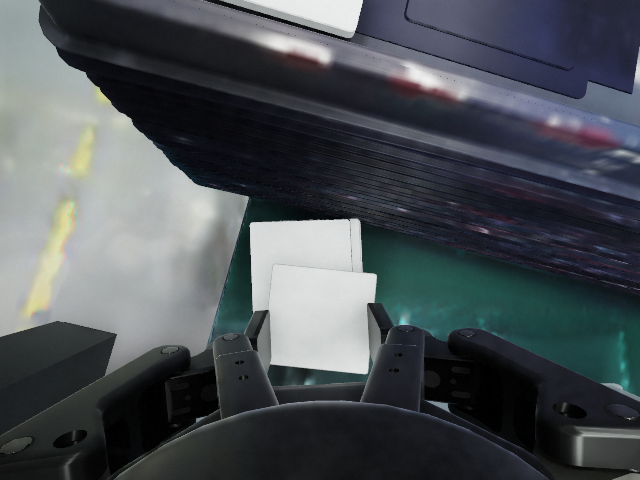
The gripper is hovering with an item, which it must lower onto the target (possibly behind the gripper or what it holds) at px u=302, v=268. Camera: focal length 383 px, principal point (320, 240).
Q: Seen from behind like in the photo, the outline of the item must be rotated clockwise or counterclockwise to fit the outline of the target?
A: counterclockwise

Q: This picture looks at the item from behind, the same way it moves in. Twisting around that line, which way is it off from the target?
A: Clockwise.

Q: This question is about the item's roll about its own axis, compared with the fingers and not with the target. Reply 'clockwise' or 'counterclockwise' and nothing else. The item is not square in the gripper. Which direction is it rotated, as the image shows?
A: clockwise

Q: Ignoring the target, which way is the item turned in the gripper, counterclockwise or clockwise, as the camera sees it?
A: It's turned clockwise in the gripper.

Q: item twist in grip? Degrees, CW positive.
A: +9°

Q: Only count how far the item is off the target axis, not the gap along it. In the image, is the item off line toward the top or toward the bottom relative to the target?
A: Toward the bottom

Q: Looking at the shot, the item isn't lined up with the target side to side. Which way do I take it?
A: Left

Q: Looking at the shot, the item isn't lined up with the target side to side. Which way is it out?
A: Right
